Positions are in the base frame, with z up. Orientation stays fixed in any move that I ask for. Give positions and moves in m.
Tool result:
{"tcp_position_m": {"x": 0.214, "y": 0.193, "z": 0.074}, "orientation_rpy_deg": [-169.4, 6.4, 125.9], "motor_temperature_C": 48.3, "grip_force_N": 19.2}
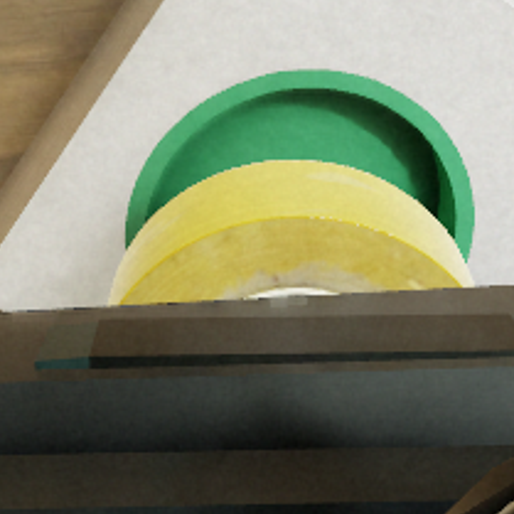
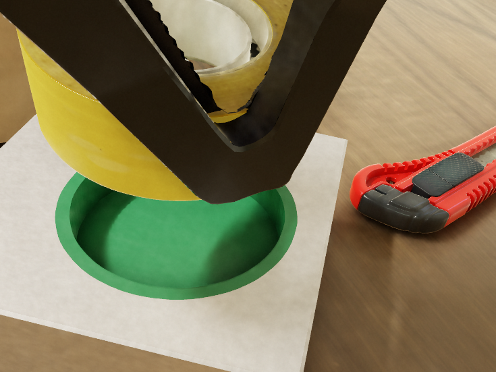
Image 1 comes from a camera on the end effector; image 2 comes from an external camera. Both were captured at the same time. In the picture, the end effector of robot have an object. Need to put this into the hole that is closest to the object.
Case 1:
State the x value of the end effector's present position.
0.214
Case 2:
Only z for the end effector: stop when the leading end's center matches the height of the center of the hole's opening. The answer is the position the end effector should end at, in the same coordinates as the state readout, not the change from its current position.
{"x": 0.214, "y": 0.193, "z": 0.039}
